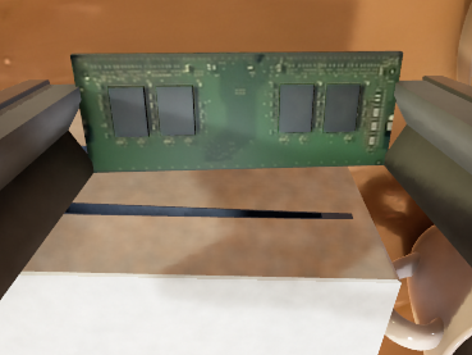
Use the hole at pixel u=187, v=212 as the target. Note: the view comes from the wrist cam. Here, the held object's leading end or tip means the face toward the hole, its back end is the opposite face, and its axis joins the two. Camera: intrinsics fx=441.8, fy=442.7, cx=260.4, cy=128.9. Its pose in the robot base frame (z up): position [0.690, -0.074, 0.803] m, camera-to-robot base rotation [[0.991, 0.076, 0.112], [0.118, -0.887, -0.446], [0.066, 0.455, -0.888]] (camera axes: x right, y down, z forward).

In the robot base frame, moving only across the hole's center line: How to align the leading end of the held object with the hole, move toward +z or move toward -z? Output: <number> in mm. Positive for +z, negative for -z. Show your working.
Move to the right ≈ -12.9 mm, along [1.00, 0.02, 0.01]
Move further from the camera ≈ 4.4 mm, along [0.01, 0.00, -1.00]
z: -12.9 × 0.01 + 4.4 × -1.0 = -4.5 mm
Answer: -4.5
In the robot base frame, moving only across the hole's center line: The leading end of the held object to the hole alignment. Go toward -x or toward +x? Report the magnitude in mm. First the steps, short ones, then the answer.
Move to the right ≈ -12.9 mm, along [1.00, 0.02, 0.01]
Move further from the camera ≈ 4.4 mm, along [0.01, 0.00, -1.00]
x: -12.9 × 1.0 + 4.4 × 0.01 = -12.9 mm
Answer: 12.9 mm -x
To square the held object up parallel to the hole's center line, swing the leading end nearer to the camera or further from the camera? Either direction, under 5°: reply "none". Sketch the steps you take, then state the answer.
Leading end at (241, 168)
20 mm back along its center line: (241, 90)
If it were straight, that would be at (249, 91)
The difference has a component of 0.7 px further from the camera
At about 1.72 px/mm, that's 0.7 / 1.72 = 0.4 mm
Its back end leans asin(0.4 / 20) = 1° that way, so its leading end points nearer to the camera
Answer: none
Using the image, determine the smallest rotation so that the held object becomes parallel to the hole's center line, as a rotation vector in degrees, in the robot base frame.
[1, 0, -5]
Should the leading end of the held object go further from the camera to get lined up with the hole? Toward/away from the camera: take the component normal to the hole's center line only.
yes
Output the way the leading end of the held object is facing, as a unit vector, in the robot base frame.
[0.10, -0.99, 0.02]
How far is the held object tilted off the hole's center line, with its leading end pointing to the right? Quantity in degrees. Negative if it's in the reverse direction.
5
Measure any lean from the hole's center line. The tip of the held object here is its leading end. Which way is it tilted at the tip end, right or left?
right
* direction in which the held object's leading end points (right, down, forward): [-0.01, 0.90, 0.44]
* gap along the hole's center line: 17.3 mm
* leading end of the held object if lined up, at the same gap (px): (189, 156)
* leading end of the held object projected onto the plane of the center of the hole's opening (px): (236, 225)
